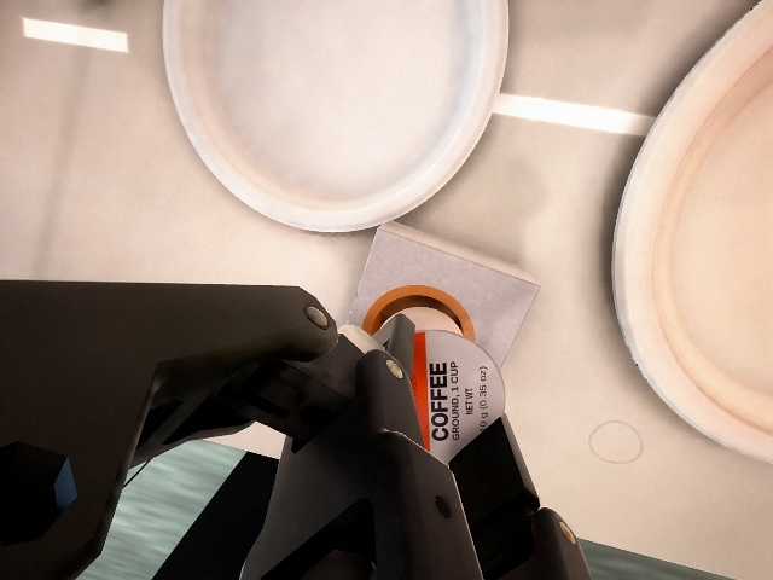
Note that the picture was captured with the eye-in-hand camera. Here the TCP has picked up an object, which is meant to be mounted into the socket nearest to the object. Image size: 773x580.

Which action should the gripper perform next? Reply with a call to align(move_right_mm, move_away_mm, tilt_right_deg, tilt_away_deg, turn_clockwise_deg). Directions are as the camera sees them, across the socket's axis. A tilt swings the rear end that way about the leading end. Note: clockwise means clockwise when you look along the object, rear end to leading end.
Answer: align(-1.7, 0.4, -7, 6, 0)
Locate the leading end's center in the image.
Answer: [419, 350]
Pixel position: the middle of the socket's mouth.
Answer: [416, 340]
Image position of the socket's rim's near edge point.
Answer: [424, 295]
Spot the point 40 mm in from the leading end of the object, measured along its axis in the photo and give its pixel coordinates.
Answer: [428, 394]
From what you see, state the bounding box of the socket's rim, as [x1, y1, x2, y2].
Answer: [371, 295, 464, 382]
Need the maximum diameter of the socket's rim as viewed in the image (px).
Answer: 94 px
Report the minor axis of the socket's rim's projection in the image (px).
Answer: 86 px
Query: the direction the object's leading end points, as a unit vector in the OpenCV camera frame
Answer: [0.02, -0.19, 0.98]
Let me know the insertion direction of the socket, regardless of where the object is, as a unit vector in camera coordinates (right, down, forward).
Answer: [0.15, -0.27, 0.95]
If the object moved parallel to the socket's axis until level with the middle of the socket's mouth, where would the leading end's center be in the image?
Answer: [420, 339]
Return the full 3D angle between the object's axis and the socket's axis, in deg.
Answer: 9 degrees
